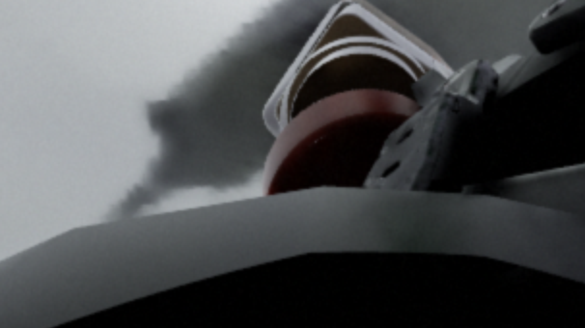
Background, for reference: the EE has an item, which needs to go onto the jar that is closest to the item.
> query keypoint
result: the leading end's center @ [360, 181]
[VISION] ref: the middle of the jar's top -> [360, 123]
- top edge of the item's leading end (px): [363, 88]
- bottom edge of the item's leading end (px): [358, 265]
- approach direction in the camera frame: [0.00, -0.19, 0.98]
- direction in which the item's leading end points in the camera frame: [-0.18, -0.36, 0.92]
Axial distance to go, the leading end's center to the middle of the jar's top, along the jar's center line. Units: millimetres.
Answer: Unclear when looking along the axis: roughly 2 to 18 mm. A look from the side would help.
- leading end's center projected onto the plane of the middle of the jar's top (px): [361, 171]
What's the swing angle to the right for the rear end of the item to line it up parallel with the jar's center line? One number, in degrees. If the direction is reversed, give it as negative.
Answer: -10
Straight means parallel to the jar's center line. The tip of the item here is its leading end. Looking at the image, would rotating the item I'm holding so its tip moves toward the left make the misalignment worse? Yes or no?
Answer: Yes
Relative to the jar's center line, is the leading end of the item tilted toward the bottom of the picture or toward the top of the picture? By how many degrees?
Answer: up, 10°
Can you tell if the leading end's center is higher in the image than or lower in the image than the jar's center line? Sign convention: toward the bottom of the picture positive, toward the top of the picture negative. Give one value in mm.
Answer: 11.7
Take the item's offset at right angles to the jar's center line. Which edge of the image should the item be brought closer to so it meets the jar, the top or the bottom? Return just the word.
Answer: top
